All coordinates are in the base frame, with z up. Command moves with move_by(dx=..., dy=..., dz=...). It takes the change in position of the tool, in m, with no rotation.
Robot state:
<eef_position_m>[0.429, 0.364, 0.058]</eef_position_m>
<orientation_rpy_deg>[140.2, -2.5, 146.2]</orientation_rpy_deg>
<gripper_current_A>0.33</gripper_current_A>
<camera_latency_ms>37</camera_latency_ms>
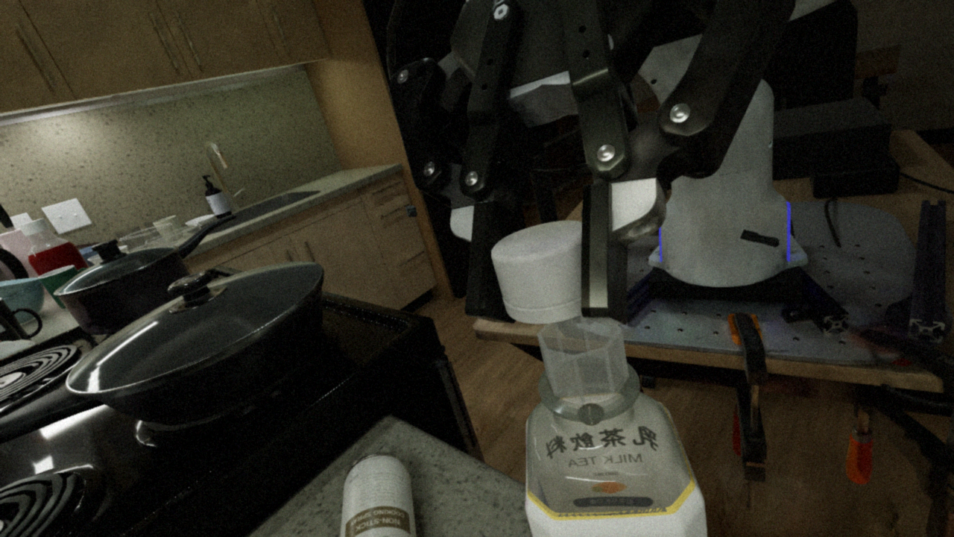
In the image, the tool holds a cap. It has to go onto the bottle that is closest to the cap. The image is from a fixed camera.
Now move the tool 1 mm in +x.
move_by(dx=0.001, dy=0.000, dz=0.000)
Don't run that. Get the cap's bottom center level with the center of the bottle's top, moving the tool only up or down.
move_by(dx=0.000, dy=0.000, dz=-0.010)
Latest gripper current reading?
0.33 A
